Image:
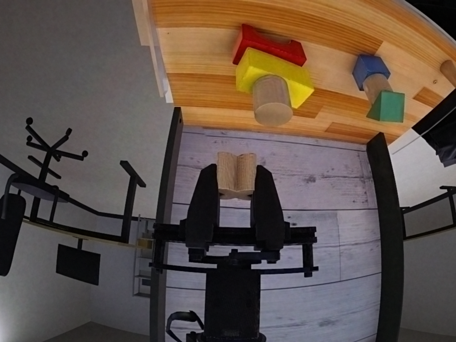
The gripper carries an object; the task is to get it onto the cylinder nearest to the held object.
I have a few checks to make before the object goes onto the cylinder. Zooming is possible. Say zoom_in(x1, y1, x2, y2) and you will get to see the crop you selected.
zoom_in(100, 40, 300, 240)
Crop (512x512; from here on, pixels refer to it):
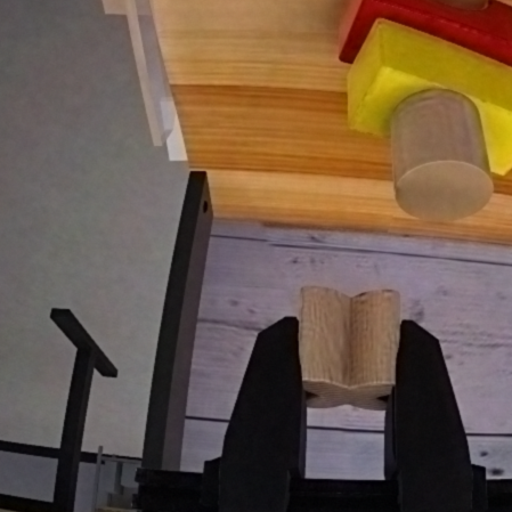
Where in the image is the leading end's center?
(349, 308)
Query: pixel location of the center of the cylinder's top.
(444, 194)
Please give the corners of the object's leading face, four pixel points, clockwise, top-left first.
(299, 285), (401, 288), (391, 329), (305, 326)
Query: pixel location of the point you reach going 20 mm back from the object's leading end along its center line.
(347, 379)
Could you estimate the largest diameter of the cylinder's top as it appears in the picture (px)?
100 px
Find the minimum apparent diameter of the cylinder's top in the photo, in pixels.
61 px
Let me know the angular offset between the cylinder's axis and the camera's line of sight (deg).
53°
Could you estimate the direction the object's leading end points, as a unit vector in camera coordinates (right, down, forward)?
[0.04, -0.92, 0.38]
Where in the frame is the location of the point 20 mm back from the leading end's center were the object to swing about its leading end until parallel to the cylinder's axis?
(348, 379)
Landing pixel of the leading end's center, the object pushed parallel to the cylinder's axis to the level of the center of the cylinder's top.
(350, 212)
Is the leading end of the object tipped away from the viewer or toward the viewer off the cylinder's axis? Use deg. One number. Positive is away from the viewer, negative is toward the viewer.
0
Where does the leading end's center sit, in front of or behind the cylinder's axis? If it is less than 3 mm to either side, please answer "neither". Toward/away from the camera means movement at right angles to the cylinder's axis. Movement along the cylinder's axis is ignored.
Behind
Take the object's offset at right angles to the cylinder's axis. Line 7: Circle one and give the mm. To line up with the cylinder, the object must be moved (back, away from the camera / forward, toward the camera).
Forward, toward the camera, 7.2 mm
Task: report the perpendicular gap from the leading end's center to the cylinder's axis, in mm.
28.3 mm
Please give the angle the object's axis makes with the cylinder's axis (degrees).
0°
